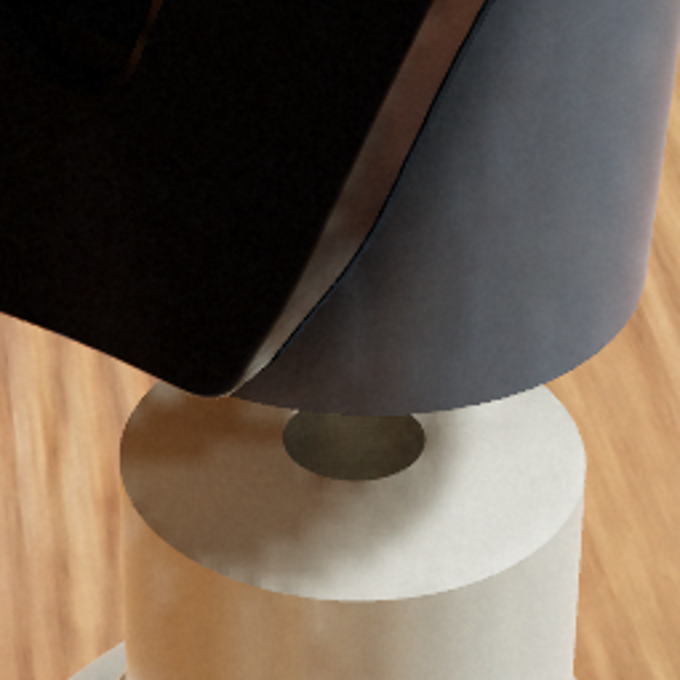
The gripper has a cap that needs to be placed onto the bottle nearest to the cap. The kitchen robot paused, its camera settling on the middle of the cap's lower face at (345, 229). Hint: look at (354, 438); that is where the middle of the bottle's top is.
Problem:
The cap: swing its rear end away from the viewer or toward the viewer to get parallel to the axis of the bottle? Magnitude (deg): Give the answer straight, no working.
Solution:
Away, 1°

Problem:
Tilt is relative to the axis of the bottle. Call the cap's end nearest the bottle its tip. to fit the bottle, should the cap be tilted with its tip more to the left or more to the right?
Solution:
right

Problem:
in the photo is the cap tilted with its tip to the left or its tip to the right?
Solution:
left

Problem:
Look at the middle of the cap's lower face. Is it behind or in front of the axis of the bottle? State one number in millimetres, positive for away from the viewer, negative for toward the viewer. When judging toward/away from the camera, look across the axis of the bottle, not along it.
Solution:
0.2

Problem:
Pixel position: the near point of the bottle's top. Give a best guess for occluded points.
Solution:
(352, 588)

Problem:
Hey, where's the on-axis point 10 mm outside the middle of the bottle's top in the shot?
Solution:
(356, 287)

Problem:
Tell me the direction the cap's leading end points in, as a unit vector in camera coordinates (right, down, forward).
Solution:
[-0.11, 0.72, 0.68]

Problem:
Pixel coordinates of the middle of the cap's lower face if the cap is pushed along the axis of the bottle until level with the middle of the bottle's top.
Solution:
(342, 435)
